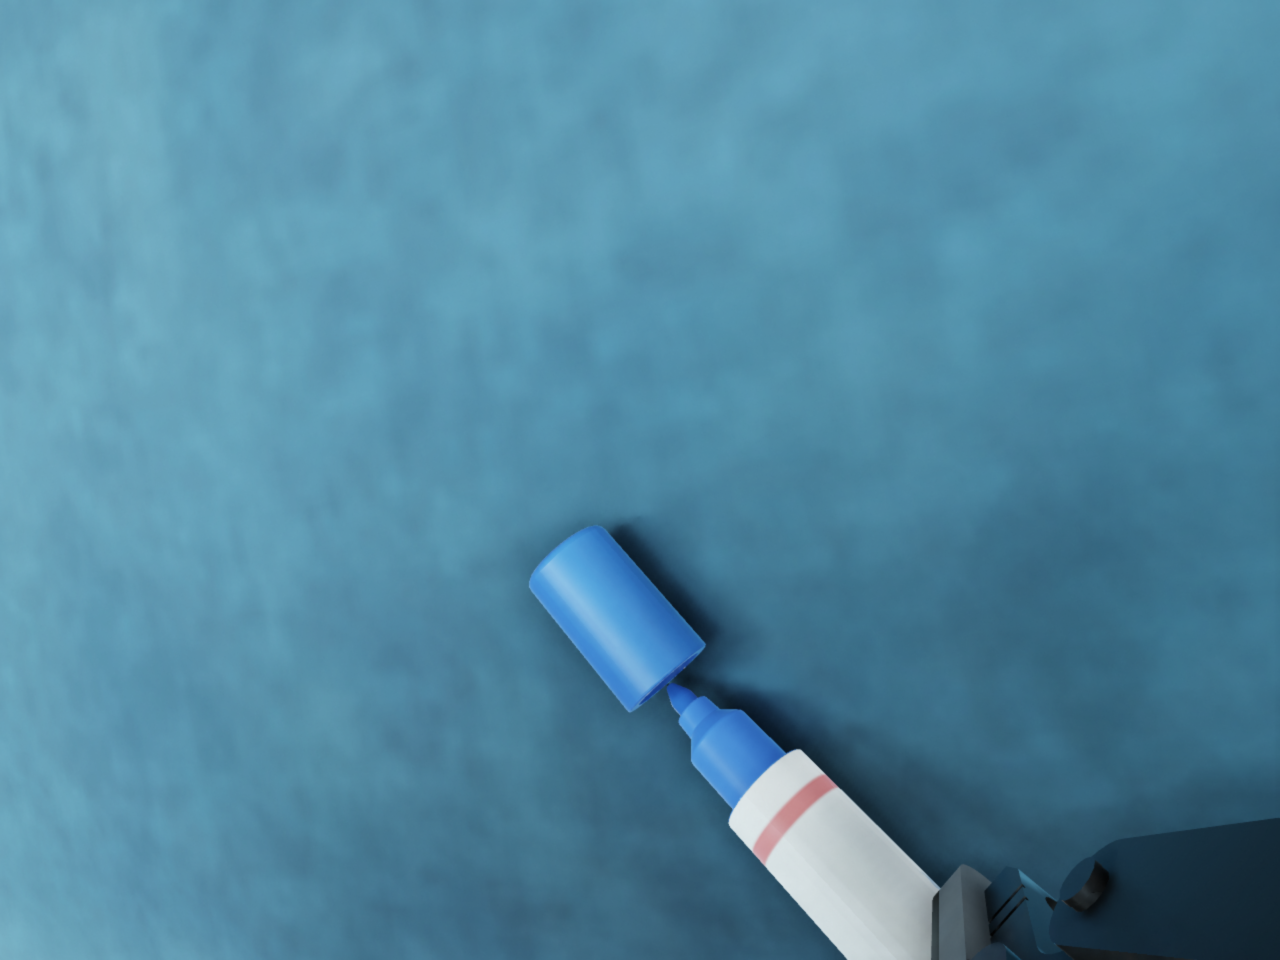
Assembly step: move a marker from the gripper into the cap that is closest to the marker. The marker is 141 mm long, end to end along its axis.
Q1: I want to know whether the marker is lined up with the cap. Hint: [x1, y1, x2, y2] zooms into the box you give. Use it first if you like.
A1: [580, 610, 770, 800]
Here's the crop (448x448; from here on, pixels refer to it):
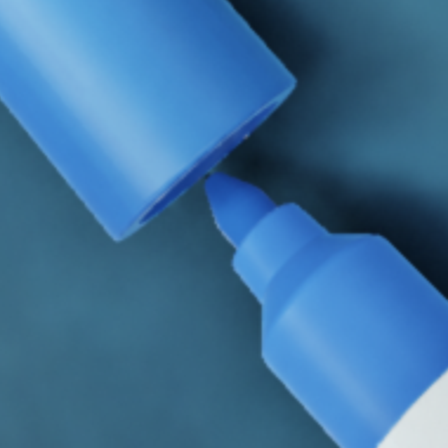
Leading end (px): (210, 178)
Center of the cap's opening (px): (208, 162)
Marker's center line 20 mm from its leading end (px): (384, 361)
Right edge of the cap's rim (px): (275, 103)
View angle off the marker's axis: 69 deg
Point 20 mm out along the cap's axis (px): (380, 367)
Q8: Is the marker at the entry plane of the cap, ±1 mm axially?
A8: Yes
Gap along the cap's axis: 0.08 cm
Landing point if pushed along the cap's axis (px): (204, 170)
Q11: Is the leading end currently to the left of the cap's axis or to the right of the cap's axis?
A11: Left
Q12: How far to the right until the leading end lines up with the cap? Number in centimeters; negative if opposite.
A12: 0.07
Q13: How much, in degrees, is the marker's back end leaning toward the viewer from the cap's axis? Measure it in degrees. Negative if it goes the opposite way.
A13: 18
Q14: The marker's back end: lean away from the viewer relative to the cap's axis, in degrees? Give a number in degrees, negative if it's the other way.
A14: -18
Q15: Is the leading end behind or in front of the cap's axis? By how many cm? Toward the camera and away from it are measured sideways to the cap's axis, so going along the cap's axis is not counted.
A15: Hard to tell from this view: somewhere between 0.20 cm behind and 1.50 cm behind. I'd look again from closer, or from another side.
